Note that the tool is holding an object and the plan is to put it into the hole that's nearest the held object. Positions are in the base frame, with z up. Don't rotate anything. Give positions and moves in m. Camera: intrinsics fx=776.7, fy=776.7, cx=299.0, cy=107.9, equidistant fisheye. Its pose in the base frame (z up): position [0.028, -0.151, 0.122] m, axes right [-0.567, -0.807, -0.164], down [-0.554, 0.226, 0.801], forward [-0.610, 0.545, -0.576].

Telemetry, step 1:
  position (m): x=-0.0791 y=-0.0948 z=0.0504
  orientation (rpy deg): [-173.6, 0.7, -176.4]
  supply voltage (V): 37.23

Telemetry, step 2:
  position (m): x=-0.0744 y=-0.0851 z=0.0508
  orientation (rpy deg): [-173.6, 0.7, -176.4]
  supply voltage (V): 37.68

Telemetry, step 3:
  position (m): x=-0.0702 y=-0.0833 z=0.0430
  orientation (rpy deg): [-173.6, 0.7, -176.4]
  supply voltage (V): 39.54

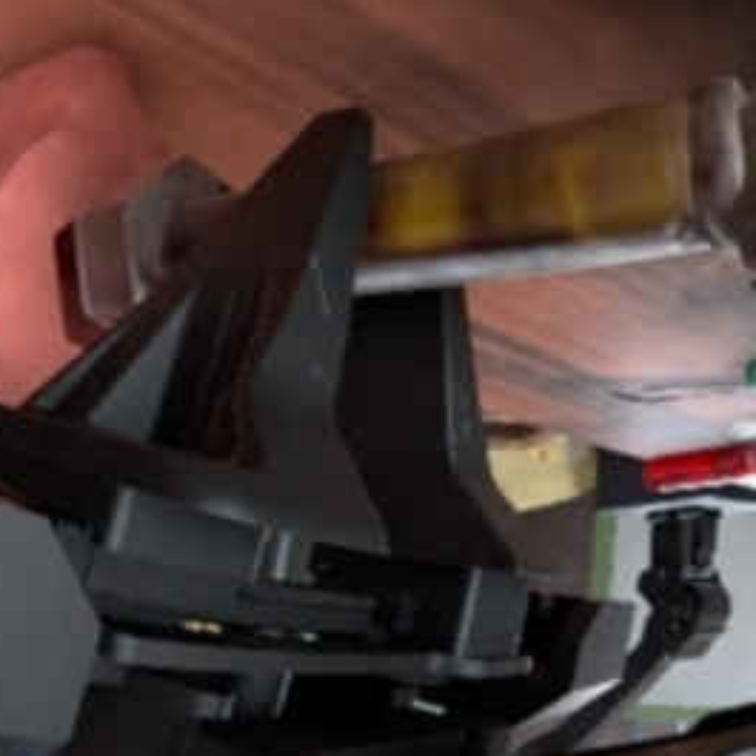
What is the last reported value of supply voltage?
39.54 V
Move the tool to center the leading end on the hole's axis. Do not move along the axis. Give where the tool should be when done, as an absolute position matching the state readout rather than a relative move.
x=-0.0700 y=-0.0833 z=0.0479
